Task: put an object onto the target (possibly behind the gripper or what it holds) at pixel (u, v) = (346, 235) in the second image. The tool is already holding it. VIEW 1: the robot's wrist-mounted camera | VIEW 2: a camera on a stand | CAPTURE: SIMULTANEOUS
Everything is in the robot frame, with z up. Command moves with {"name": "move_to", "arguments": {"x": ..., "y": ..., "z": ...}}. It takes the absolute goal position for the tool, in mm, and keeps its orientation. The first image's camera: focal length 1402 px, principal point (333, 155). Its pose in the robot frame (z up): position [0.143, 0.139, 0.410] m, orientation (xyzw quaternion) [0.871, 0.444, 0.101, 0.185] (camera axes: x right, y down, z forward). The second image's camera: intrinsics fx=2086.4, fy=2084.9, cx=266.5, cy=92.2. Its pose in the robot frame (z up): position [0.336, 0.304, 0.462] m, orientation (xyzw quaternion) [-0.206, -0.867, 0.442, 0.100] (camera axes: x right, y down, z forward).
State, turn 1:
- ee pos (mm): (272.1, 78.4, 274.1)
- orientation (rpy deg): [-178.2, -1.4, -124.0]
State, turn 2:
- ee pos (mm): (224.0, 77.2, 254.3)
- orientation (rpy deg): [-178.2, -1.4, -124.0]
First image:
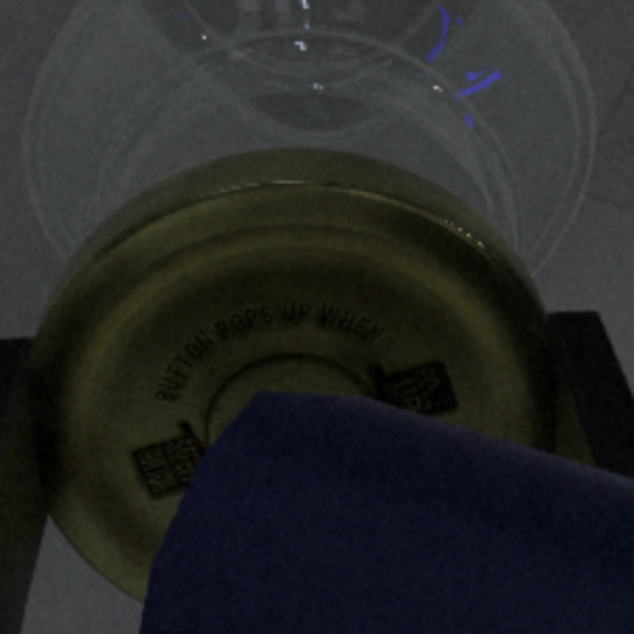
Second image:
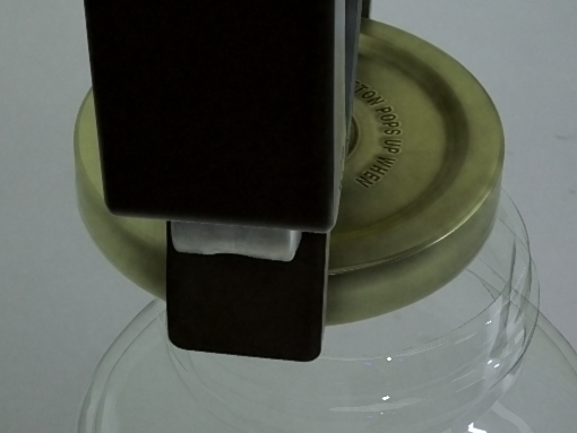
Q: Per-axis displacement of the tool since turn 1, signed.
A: (-48.1, -1.2, -19.8)
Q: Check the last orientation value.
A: [-178.2, -1.4, -124.0]
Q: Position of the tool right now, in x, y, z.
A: (224.0, 77.2, 254.3)
